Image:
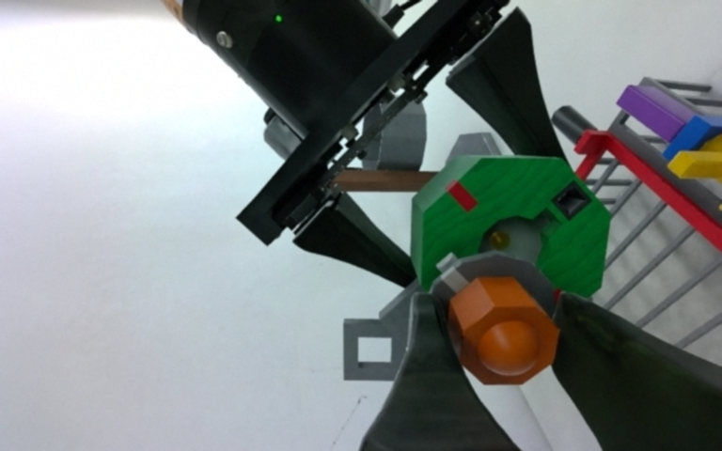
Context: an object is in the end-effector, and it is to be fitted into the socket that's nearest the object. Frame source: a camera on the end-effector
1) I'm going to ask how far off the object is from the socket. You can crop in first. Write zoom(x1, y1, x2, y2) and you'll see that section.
zoom(290, 90, 620, 420)
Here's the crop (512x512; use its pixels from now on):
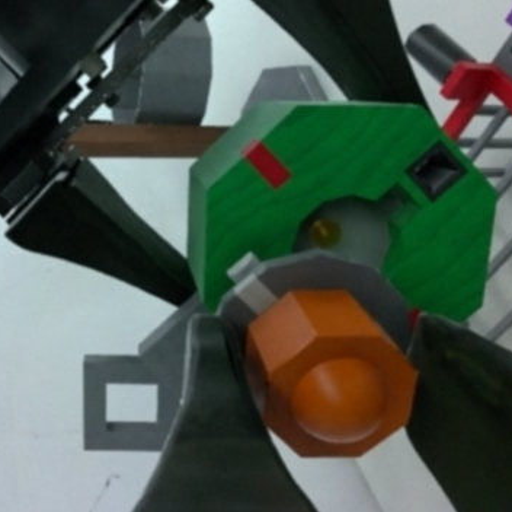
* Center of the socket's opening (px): (347, 249)
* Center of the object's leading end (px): (288, 309)
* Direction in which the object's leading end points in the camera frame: [0.00, -0.34, 0.94]
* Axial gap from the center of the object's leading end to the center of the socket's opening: 7 mm
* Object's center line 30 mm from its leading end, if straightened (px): (334, 370)
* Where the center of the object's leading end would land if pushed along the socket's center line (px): (280, 298)
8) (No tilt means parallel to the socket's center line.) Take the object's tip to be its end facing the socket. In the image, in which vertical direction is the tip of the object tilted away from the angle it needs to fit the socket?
Up
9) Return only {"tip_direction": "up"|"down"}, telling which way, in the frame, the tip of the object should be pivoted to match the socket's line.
{"tip_direction": "down"}
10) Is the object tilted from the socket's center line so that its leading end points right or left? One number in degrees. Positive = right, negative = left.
-1.2
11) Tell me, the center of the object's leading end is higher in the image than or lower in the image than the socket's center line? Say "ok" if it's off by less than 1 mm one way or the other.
Lower
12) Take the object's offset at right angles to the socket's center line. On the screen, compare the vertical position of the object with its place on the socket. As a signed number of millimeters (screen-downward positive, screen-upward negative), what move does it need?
-12 mm
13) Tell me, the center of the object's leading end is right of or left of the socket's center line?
Left
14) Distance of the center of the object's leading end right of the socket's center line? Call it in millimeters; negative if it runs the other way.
-15
